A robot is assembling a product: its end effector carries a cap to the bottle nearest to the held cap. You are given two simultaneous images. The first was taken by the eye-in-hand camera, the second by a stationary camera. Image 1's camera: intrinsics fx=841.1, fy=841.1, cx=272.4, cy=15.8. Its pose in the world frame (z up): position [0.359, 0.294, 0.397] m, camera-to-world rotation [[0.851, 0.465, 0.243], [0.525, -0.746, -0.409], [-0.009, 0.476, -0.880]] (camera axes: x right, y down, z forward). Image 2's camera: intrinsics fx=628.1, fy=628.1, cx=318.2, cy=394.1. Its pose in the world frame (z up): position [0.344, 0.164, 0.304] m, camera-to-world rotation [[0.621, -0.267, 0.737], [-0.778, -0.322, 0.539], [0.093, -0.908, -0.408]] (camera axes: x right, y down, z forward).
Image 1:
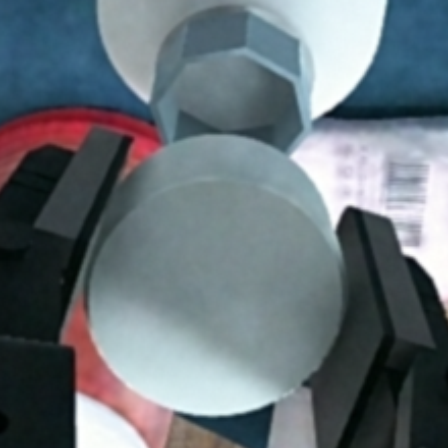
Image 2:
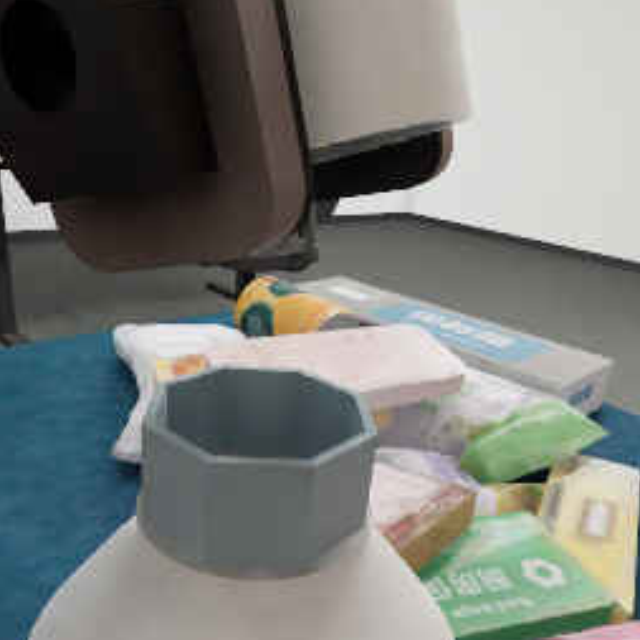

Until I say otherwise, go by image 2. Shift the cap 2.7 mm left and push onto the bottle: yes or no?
No. Tilt the cap's rear end 18.0 degrees right and 6.8 degrees to the near side, pivoting on its leading end. Then make that move, and guide it straight on.

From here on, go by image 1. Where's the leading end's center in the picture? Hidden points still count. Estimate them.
[217, 246]

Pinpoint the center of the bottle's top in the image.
[231, 117]

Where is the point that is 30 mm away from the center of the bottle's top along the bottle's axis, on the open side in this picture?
[220, 231]

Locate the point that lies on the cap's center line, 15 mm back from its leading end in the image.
[216, 293]

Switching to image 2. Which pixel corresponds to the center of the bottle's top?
[262, 407]

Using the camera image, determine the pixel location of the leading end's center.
[303, 160]

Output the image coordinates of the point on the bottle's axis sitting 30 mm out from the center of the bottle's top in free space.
[277, 159]

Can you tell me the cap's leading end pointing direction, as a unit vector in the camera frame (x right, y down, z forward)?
[0.22, 0.93, 0.30]

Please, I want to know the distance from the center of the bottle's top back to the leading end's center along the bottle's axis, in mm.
30.2 mm

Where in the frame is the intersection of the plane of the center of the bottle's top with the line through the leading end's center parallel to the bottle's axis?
[283, 412]

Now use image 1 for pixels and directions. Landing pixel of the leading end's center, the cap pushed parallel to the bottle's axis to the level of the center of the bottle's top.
[228, 129]

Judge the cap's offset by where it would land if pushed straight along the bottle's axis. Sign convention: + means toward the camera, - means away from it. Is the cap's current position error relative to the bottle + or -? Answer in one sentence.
The error is -.

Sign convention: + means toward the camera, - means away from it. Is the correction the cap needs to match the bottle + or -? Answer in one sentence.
The correction is +.

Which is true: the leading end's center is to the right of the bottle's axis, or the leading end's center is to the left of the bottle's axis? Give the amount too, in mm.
left, 0.3 mm
